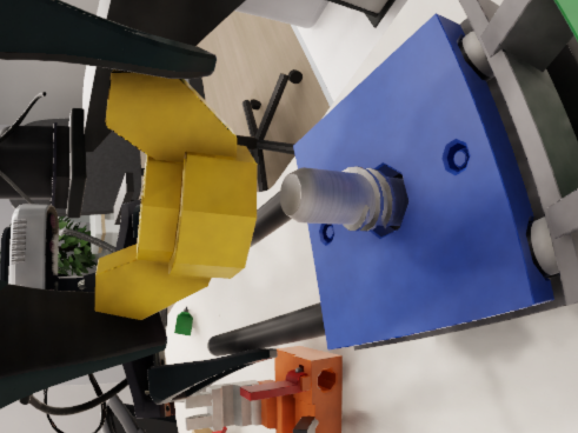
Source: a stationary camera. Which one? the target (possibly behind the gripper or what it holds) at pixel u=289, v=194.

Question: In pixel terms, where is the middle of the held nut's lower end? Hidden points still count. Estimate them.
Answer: (240, 213)
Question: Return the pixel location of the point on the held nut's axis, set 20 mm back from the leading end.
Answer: (167, 205)
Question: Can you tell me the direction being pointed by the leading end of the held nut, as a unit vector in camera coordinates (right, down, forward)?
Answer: [0.96, 0.09, 0.25]
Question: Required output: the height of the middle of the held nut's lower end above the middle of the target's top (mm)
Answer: 14
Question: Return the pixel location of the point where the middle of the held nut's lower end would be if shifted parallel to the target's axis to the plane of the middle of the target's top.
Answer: (284, 214)
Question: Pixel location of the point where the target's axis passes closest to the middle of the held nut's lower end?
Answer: (244, 191)
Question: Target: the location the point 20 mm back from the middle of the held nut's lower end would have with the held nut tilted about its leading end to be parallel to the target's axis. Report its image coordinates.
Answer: (169, 210)
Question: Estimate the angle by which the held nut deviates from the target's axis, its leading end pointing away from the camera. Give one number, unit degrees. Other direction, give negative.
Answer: -11.2
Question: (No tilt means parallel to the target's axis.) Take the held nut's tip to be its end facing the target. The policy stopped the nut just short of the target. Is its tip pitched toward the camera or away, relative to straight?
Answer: Its tip is pitched toward the camera.
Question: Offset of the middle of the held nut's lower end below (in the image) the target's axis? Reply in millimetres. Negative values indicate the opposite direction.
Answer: 6
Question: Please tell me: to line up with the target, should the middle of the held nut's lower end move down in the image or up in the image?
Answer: Up
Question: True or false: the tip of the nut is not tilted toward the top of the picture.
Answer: True
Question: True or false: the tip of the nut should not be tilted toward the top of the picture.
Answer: False
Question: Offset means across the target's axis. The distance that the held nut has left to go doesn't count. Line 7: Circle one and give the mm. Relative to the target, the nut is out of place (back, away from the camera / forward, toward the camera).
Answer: Back, away from the camera, 2 mm
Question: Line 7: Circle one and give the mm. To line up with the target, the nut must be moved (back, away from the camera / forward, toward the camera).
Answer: Forward, toward the camera, 2 mm
